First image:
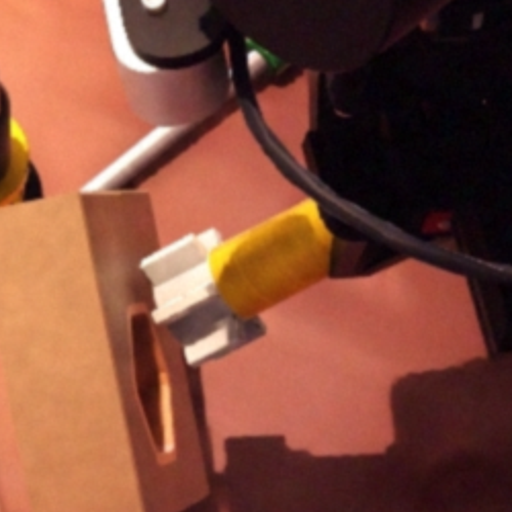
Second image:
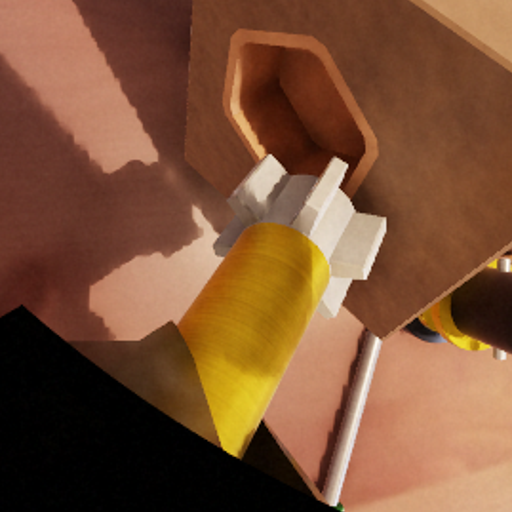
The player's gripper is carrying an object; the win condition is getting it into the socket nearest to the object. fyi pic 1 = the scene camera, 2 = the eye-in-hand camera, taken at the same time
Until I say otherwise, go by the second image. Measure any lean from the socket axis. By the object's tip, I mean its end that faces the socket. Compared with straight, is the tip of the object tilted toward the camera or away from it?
The tip is tilted 16° away from the camera.
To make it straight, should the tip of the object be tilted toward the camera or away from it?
The tip should be tilted 16° toward the camera.
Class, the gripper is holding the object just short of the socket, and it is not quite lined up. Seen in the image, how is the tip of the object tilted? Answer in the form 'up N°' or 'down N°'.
up 10°
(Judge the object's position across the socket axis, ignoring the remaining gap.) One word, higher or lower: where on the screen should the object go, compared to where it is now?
higher
